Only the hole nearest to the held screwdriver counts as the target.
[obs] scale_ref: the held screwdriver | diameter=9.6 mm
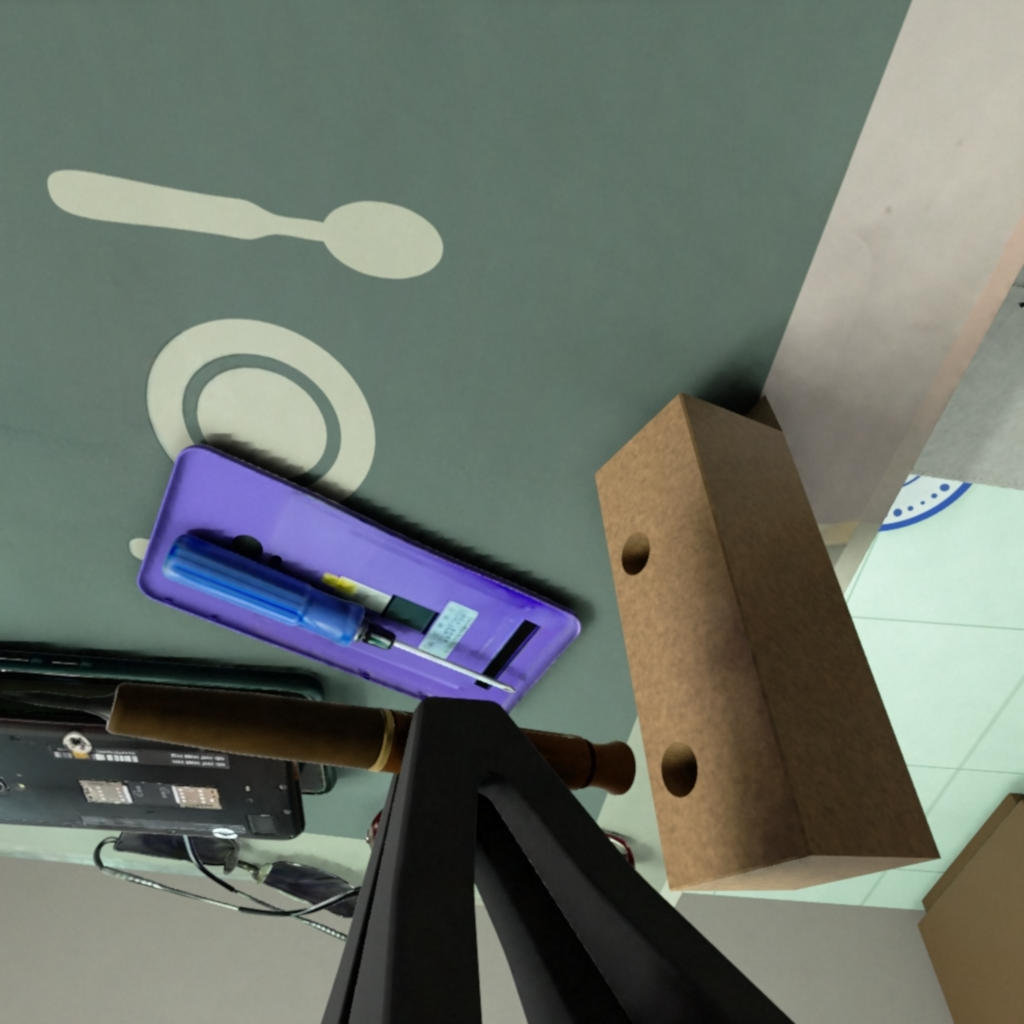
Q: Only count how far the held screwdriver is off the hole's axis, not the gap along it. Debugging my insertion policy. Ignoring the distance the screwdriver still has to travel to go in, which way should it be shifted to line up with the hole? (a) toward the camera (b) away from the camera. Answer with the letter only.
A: b
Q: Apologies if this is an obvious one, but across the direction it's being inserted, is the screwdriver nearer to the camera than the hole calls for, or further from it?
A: nearer
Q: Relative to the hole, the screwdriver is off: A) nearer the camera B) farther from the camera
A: A
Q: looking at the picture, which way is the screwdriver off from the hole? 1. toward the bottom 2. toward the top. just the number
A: 1
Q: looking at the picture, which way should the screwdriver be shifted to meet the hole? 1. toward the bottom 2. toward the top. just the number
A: 2
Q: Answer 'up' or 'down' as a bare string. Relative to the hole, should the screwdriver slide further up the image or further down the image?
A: up
